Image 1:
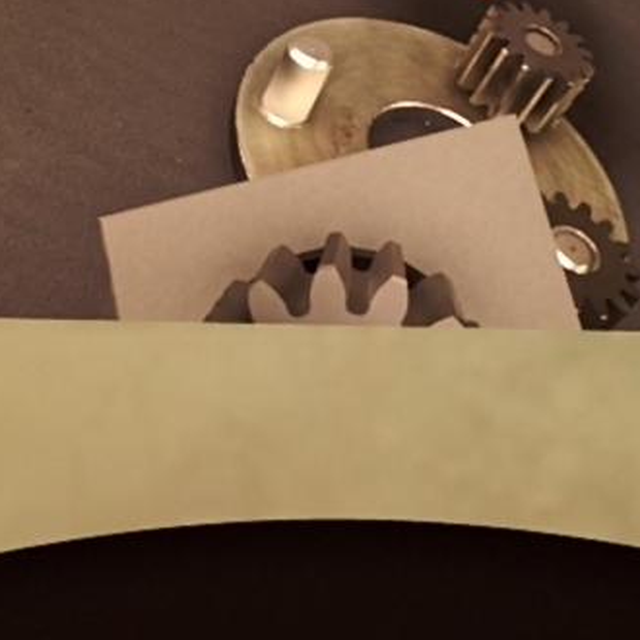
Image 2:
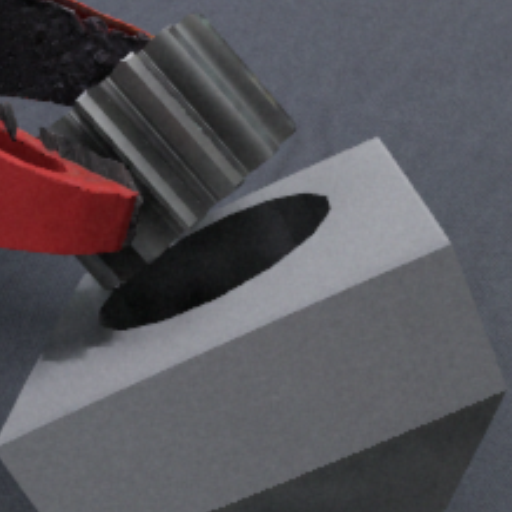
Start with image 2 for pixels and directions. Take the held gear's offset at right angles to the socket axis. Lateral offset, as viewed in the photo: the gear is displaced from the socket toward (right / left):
Right
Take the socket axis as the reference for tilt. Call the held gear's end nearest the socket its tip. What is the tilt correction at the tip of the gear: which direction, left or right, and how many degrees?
Left, 13°
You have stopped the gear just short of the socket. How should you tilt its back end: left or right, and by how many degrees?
Right, 13°
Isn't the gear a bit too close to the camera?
Yes
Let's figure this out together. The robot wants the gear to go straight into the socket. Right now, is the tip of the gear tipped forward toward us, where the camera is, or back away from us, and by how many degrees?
Forward toward us, 8 degrees.
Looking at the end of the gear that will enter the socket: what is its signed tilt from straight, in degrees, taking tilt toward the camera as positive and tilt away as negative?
8°
